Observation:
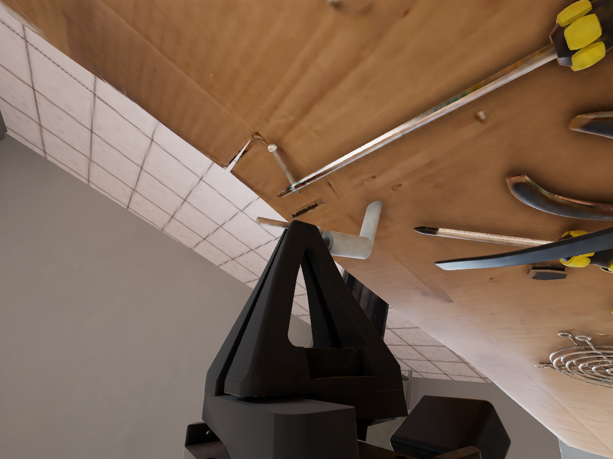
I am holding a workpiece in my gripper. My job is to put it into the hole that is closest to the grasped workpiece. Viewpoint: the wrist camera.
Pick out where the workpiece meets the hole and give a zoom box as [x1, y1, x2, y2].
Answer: [250, 190, 350, 290]
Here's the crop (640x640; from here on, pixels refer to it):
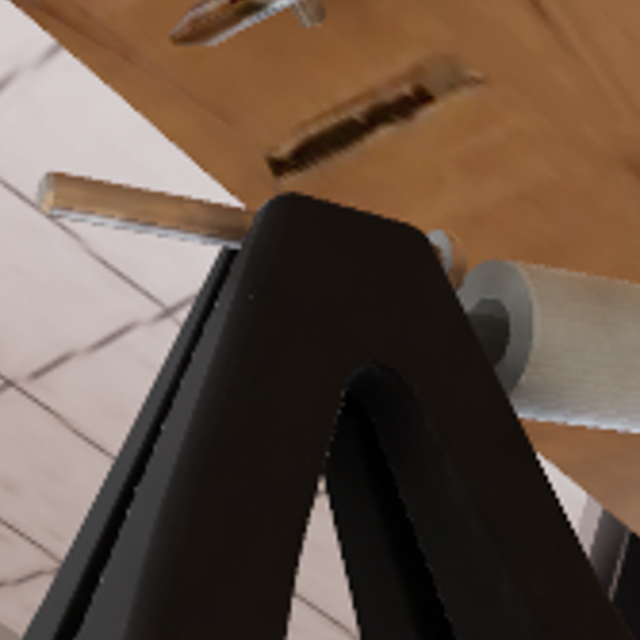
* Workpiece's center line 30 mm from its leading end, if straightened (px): (136, 212)
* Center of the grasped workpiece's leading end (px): (458, 269)
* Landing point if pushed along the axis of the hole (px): (476, 272)
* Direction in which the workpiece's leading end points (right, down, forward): [0.84, 0.15, 0.52]

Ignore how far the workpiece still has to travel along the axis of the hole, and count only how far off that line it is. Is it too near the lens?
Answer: No
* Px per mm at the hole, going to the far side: 7.1
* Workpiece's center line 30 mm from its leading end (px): (135, 211)

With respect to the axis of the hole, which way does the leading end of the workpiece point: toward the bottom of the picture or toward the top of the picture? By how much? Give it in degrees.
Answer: 0 degrees
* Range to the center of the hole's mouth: 14.8 cm
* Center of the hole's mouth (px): (486, 334)
